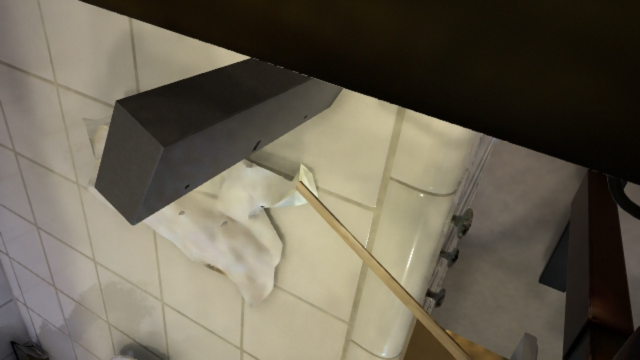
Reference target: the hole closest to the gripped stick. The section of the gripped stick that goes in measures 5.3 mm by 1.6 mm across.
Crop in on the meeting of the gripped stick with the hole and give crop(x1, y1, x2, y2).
crop(240, 130, 360, 250)
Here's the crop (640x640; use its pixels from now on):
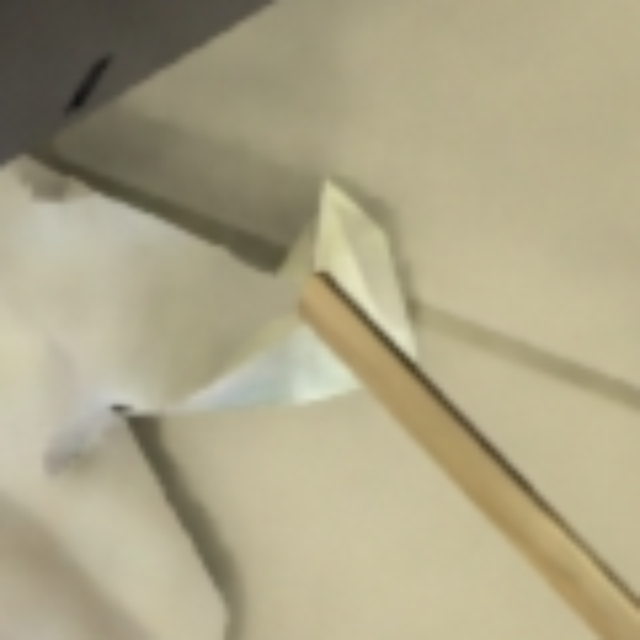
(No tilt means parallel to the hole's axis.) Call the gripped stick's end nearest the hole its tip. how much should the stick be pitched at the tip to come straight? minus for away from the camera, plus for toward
+18.2°
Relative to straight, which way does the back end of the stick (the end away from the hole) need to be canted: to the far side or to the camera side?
Far side
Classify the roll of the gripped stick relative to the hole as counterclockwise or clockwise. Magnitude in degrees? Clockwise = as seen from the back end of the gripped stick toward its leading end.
Hard to tell from this view: probably between 34.0 deg clockwise and 6.0 deg counterclockwise. I'd look again from closer, or from another side.
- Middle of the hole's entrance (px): (88, 84)
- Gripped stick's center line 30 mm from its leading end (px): (544, 533)
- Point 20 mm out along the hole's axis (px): (254, 241)
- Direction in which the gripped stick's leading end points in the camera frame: [-0.65, -0.65, 0.40]
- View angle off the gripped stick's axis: 64.9 deg
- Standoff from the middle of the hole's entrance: 26.3 mm
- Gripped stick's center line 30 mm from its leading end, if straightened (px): (565, 533)
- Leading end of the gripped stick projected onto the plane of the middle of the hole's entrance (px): (88, 81)
